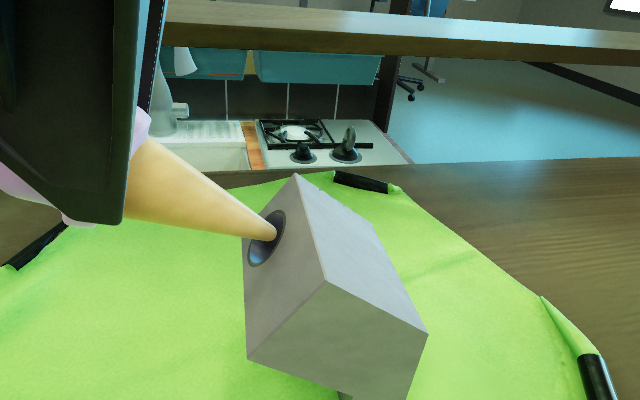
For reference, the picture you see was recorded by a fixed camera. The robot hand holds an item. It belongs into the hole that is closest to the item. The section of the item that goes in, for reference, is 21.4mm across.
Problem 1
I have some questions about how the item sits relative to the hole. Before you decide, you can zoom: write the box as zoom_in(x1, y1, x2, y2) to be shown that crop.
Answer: zoom_in(0, 60, 340, 400)
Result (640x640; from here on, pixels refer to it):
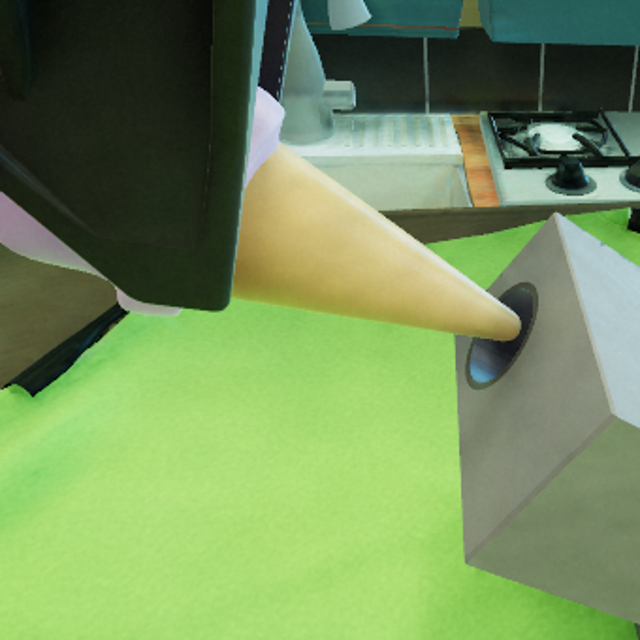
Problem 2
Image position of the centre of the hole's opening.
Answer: (500, 334)
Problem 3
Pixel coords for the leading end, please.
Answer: (518, 331)
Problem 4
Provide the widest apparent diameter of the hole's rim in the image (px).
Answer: 105
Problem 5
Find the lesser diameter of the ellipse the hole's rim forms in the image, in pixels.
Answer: 43
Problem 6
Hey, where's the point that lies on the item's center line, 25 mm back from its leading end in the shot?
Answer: (406, 283)
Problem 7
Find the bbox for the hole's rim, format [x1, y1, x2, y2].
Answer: [470, 288, 533, 382]
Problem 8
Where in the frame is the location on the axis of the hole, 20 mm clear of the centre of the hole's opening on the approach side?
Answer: (421, 292)
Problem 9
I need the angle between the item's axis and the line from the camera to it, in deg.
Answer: 65
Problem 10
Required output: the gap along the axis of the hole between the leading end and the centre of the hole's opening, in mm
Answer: 2.0
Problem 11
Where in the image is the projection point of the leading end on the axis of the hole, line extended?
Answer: (493, 330)
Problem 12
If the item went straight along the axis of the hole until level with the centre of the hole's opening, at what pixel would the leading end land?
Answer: (526, 335)
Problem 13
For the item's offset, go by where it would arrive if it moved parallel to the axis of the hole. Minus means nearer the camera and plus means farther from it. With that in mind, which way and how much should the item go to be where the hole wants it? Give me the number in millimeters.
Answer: +11.2 mm
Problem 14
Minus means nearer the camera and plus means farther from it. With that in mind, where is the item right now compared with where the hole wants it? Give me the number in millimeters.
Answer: -11.2 mm
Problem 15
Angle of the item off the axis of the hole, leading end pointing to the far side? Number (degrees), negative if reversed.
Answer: -1
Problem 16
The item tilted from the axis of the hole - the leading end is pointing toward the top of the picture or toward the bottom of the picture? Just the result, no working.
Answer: up
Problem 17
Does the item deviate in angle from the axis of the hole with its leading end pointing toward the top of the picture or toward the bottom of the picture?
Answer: up
